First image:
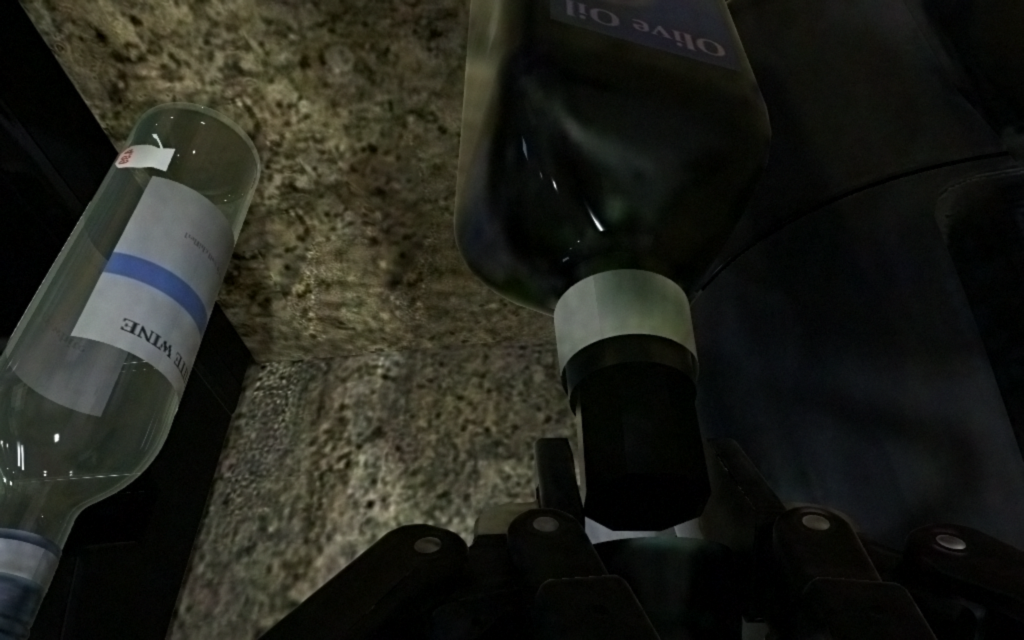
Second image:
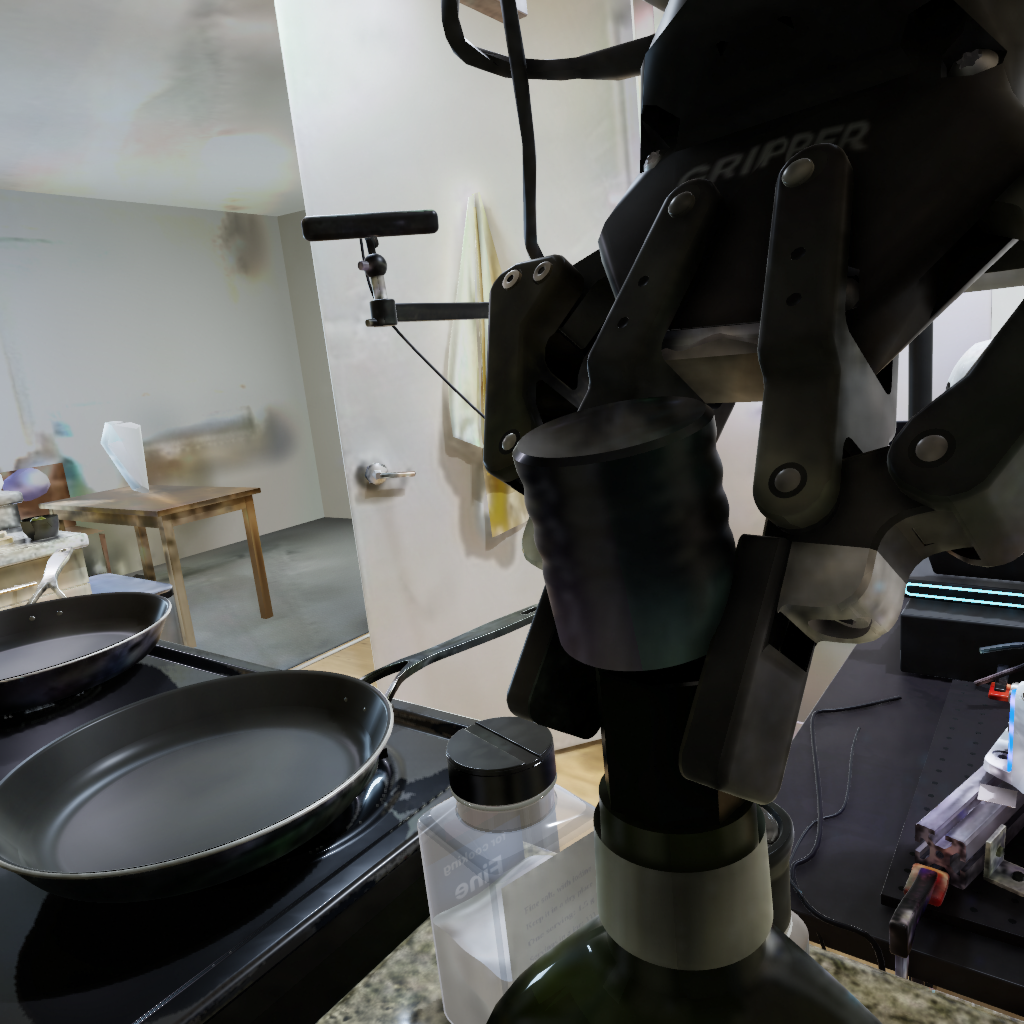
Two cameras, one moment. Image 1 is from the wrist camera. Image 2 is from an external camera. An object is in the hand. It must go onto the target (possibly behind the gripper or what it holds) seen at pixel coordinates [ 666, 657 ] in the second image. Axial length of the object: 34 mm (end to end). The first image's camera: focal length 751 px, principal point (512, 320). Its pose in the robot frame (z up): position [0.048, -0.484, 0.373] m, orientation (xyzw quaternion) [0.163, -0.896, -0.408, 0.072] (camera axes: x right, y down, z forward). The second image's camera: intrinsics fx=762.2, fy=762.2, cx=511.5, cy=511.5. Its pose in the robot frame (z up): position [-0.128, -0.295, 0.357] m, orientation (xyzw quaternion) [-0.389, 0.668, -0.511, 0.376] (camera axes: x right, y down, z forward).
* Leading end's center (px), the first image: (650, 556)
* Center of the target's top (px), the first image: (645, 503)
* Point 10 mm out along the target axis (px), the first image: (651, 552)
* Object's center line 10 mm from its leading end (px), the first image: (654, 610)
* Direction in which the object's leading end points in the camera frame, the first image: [0.00, -0.87, 0.50]
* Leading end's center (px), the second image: (649, 618)
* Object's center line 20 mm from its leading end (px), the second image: (627, 508)
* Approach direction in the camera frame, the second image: [0.11, 0.98, 0.20]
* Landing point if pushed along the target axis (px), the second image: (653, 667)
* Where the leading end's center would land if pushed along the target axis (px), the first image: (644, 514)

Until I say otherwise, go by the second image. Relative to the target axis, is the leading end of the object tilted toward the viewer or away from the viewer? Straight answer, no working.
Away

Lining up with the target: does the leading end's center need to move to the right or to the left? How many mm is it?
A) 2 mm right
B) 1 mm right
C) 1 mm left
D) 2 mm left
A

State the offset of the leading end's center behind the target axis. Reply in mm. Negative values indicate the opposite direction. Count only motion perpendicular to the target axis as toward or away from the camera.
-4

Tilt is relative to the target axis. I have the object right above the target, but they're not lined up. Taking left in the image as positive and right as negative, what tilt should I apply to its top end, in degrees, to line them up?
-6°

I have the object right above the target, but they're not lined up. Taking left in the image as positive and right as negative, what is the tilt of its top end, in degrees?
6°

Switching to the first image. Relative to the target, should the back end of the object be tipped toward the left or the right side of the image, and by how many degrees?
Toward the right side, 2 degrees

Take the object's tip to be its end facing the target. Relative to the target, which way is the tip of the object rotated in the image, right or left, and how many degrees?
Right, 2 degrees
